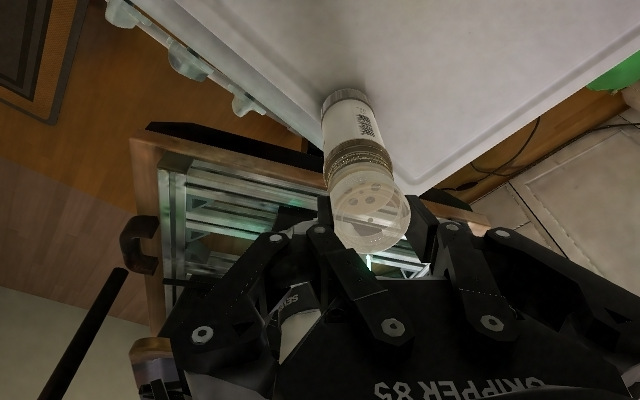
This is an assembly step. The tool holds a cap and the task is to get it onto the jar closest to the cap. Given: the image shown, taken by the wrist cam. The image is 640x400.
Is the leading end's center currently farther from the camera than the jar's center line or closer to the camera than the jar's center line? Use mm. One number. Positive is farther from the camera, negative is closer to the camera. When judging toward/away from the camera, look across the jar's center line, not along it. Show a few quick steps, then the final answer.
Leading end at (364,206), jar at (361,192)
Gap along the axis ≈ 7.4 mm
Pushed straight on, it lands at (362,197)
Its miss has a component of 5.3 px farther from the camera
Scale that way ≈ 1.23 px/mm
Offset = 5.3 / 1.23 = 4.3 mm
Answer: 4.3

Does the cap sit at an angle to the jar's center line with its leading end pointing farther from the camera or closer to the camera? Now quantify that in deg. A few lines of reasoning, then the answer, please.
If it were straight, the cap would be seen about 44° from end-on
It's seen about 28° from end-on
Its tail end leans 44 - 28 = 16° closer to the camera, so its leading end points farther from the camera
Answer: Farther, 16°
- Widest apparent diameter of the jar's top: 67 px
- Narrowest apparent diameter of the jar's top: 49 px
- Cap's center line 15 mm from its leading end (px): (369,218)
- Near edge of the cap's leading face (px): (356,172)
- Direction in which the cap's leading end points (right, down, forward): [-0.04, -0.42, 0.91]
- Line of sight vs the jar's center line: 42°
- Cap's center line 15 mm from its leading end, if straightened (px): (368,224)
